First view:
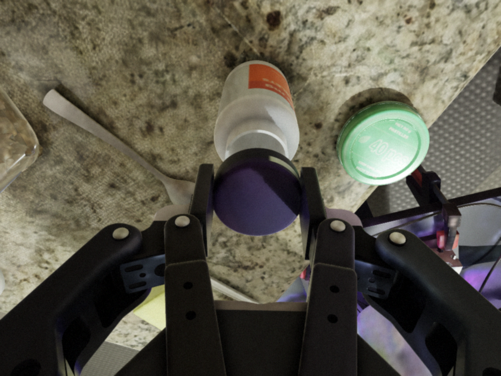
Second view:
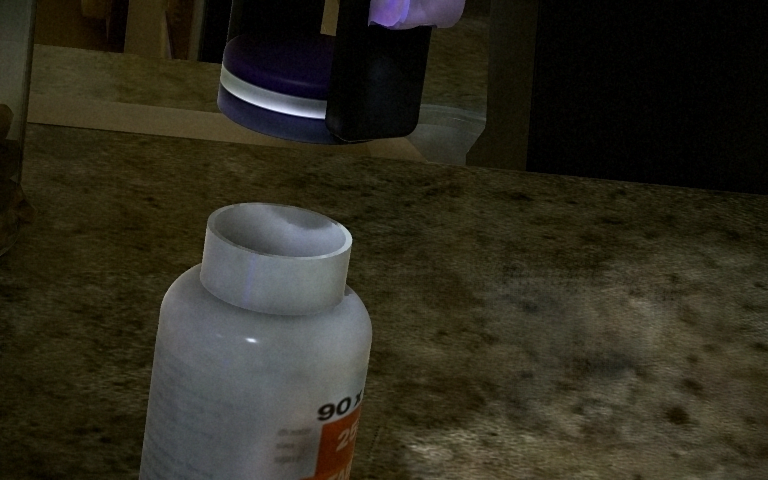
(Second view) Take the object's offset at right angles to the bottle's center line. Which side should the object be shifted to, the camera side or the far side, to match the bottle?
The camera side, 1.2 mm.

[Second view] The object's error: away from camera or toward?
Away from the camera.

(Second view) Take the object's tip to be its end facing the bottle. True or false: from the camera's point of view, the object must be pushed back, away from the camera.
False

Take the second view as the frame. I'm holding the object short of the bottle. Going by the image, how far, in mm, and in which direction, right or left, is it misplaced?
1.6 mm, right
